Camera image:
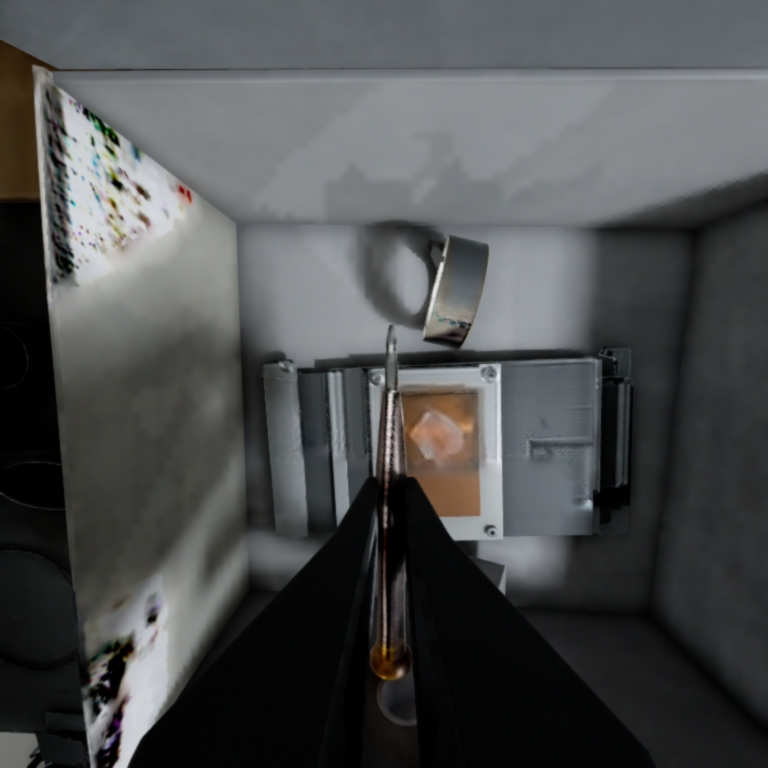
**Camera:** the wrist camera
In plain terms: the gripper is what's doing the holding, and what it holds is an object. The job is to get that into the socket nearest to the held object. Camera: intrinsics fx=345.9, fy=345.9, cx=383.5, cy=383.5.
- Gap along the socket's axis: 0.58 cm
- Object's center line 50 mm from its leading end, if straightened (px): [391, 514]
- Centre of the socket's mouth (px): [405, 694]

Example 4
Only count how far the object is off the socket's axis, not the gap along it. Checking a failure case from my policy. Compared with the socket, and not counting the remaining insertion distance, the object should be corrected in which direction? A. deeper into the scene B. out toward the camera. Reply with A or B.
B
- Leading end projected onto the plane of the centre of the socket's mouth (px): [391, 680]
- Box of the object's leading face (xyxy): [369, 646, 412, 684]
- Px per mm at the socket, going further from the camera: 3.2
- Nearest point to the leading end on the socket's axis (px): [405, 676]
